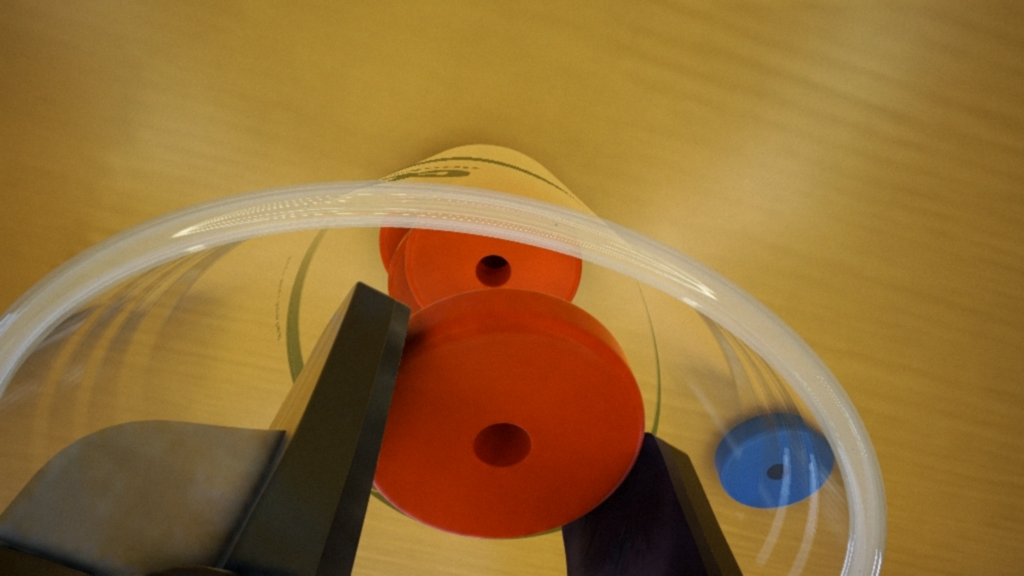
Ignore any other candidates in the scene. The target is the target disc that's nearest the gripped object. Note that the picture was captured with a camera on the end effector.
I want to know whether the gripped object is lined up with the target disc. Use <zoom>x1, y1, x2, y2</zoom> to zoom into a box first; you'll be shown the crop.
<zoom>280, 30, 740, 490</zoom>
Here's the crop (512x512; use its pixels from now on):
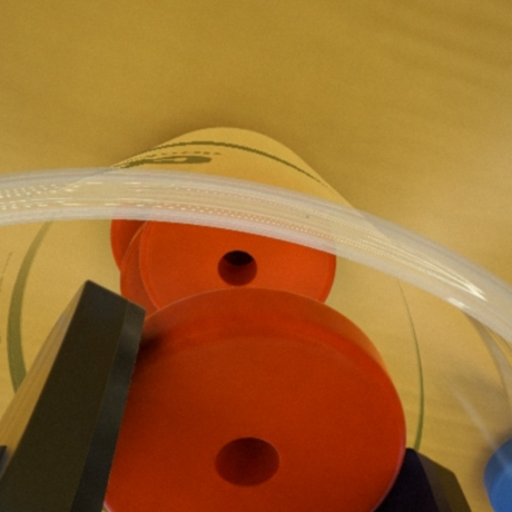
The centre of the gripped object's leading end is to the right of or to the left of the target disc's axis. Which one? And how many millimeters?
Right, 2.5 mm
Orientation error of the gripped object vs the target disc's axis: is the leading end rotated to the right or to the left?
Left
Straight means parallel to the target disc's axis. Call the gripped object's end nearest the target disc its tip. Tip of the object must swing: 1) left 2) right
2
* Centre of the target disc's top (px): (237, 269)
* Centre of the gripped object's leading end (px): (244, 411)
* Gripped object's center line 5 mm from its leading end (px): (246, 438)
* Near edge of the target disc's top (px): (243, 172)
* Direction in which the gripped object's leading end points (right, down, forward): [-0.06, -0.47, 0.88]
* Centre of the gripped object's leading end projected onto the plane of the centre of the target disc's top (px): (250, 269)
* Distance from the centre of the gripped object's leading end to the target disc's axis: 2.5 mm
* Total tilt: 3.8 deg
